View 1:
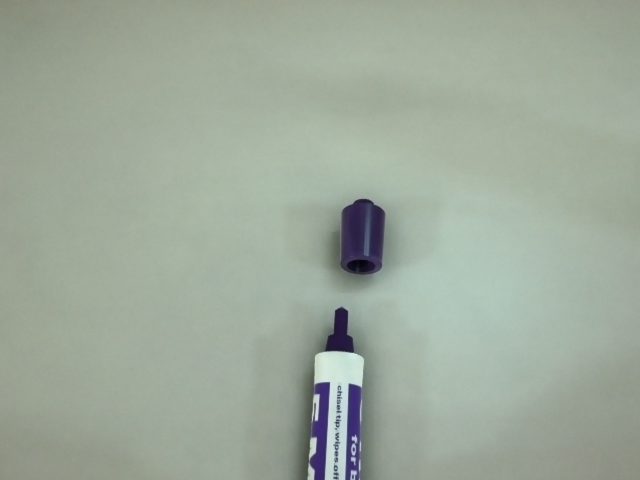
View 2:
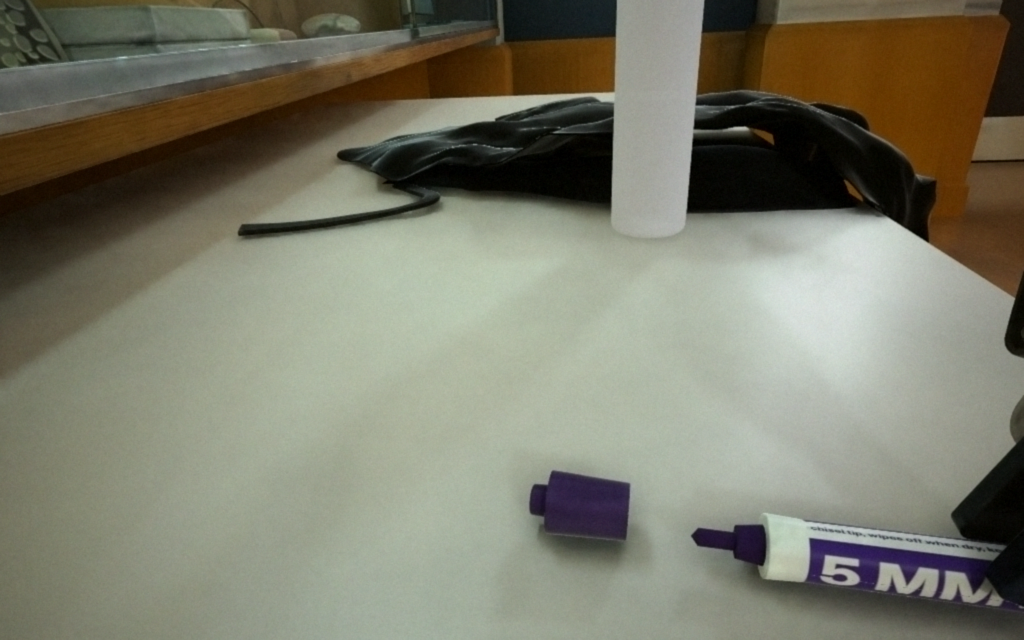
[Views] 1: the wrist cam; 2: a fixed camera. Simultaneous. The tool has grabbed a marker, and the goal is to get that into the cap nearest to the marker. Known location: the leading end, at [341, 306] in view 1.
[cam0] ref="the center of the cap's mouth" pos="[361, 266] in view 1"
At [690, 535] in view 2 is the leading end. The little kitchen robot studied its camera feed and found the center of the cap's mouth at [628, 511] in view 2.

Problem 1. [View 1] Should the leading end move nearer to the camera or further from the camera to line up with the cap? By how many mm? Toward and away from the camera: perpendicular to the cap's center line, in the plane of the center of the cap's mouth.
0.6 mm further

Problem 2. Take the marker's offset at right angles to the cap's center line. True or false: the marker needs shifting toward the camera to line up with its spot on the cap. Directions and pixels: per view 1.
False

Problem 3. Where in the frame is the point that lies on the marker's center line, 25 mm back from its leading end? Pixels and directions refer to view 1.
[338, 374]

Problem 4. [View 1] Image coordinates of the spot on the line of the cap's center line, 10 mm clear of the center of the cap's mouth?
[360, 289]

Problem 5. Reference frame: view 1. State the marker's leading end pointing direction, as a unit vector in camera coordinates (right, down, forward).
[0.07, -0.87, 0.49]

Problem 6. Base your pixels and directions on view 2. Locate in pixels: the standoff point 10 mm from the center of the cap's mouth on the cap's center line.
[663, 516]

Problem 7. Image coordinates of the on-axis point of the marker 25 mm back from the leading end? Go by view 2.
[785, 548]

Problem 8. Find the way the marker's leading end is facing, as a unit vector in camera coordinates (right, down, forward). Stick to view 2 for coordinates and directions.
[-0.98, -0.07, 0.19]

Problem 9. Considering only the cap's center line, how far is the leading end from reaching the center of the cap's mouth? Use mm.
17.3 mm

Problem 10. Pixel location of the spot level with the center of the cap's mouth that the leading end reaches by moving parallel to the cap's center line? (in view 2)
[627, 527]

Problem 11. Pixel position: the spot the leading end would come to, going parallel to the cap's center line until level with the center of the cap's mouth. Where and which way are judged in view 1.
[344, 264]

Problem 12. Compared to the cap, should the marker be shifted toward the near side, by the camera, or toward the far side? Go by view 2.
Toward the far side, 5.0 mm.

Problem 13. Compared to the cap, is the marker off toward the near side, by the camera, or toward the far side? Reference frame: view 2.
Toward the near side, 5.0 mm.
